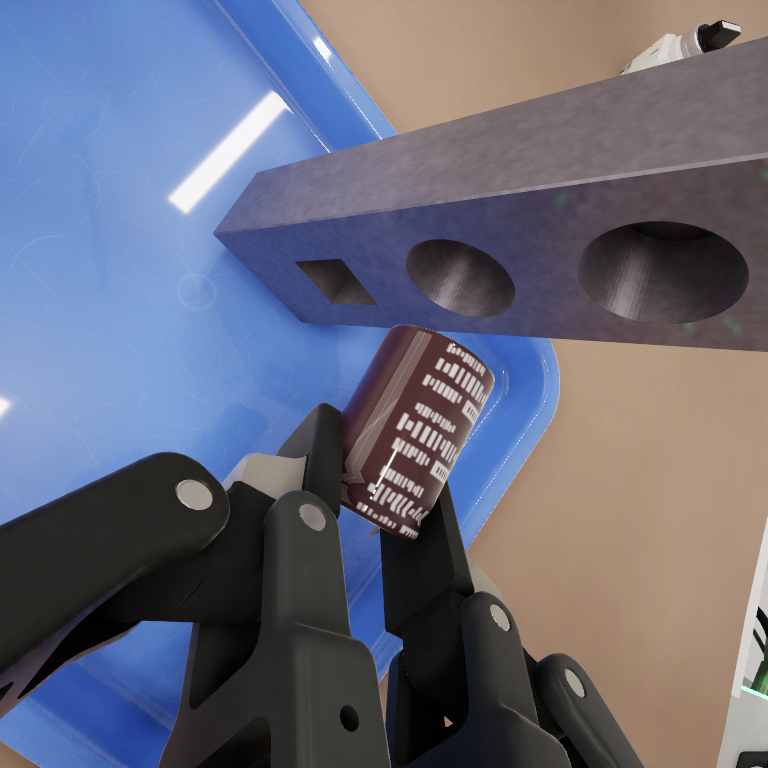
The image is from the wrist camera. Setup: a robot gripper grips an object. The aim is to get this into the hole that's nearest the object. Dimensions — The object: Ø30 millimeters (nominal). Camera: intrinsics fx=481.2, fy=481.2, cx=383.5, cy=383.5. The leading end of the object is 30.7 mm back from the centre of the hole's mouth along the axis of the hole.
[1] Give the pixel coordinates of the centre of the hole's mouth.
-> (458, 281)
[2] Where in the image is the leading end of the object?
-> (442, 355)
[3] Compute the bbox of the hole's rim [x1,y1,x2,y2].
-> [406, 239, 515, 317]
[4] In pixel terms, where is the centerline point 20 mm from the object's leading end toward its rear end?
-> (405, 423)
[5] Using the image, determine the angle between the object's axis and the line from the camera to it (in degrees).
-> 71.1
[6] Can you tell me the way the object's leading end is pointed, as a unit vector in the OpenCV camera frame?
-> [0.48, -0.85, 0.22]
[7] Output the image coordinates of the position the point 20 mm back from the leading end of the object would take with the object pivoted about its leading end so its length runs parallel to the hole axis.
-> (410, 424)
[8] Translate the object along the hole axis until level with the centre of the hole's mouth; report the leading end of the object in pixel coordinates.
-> (483, 264)
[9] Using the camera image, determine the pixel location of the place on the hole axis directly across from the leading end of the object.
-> (418, 366)
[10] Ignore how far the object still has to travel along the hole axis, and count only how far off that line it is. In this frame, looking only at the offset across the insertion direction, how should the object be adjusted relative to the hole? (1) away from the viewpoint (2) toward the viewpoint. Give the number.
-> 1
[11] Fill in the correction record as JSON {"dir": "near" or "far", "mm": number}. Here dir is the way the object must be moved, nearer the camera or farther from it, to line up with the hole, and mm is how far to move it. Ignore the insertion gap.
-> {"dir": "far", "mm": 12.3}
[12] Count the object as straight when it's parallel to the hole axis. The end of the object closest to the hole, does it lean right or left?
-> It leans right.
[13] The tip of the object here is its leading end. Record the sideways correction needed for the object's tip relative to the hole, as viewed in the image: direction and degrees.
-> Left, 3.5°
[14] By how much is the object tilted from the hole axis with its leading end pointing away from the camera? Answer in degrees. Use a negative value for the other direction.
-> -6.8
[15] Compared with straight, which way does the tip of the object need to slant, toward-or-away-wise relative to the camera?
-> Away from the camera
